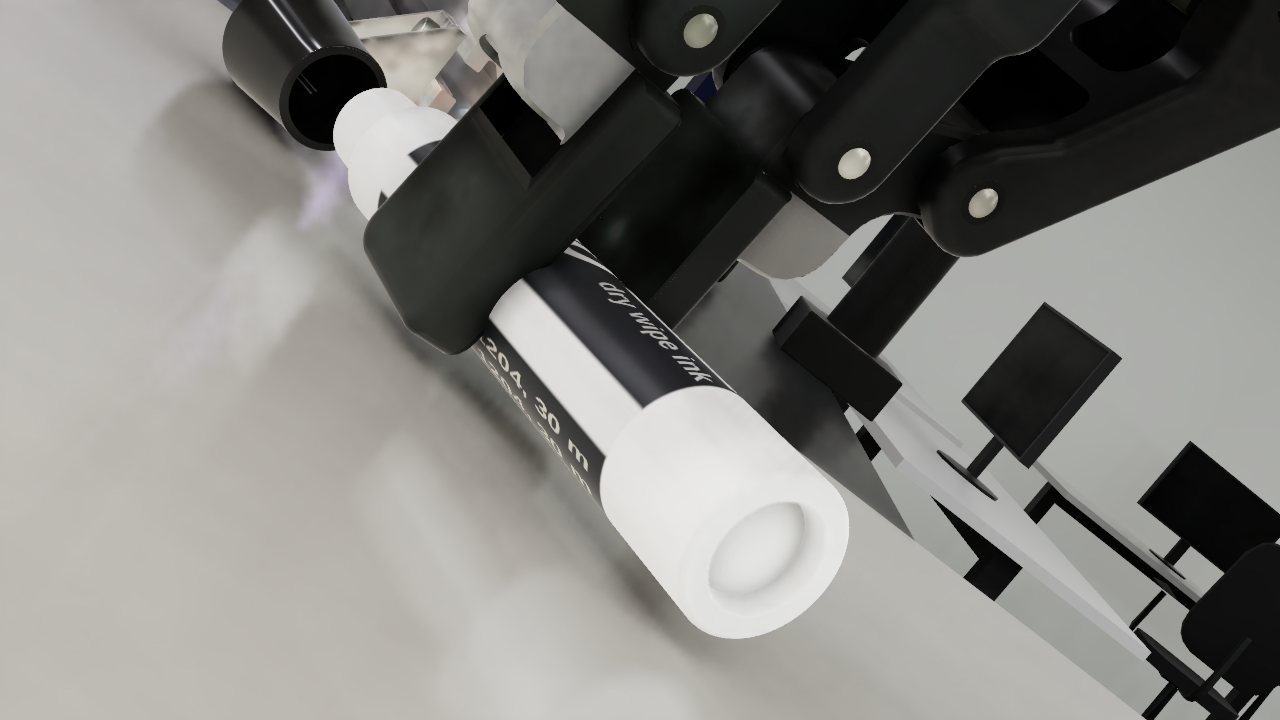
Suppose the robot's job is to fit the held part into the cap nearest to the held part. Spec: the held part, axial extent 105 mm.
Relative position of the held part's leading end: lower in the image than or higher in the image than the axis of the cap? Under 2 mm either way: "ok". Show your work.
Leading end at (376, 130), cap at (334, 99)
Gap along the axis ≈ 14.5 mm
Pushed straight in, it lands at (340, 89)
Its miss has a component of 8.9 px toward the top of the picture
Scale that way ≈ 6.67 px/mm
Offset = 8.9 / 6.67 = 1.3 mm
Answer: ok

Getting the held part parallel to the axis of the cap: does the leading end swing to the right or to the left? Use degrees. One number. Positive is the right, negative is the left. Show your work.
Leading end at (376, 130)
50 mm back along its center line: (529, 298)
If it were straight, that would be at (526, 299)
The difference has a component of 3.1 px to the right
At about 8.26 px/mm, that's 3.1 / 8.26 = 0.4 mm
Its back end leans asin(0.4 / 50) = 0° that way
Answer: 0

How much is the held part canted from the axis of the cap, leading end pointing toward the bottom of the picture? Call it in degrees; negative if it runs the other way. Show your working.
Leading end at (376, 130)
50 mm back along its center line: (529, 298)
If it were straight, that would be at (526, 299)
The difference has a component of 1.0 px toward the top of the picture
At about 7.58 px/mm, that's 1.0 / 7.58 = 0.1 mm
Its back end leans asin(0.1 / 50) = 0° that way
Answer: 0
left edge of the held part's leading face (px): (332, 139)
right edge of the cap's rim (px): (380, 90)
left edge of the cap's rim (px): (288, 108)
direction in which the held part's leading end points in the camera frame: [-0.45, -0.47, 0.76]
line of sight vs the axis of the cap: 29°
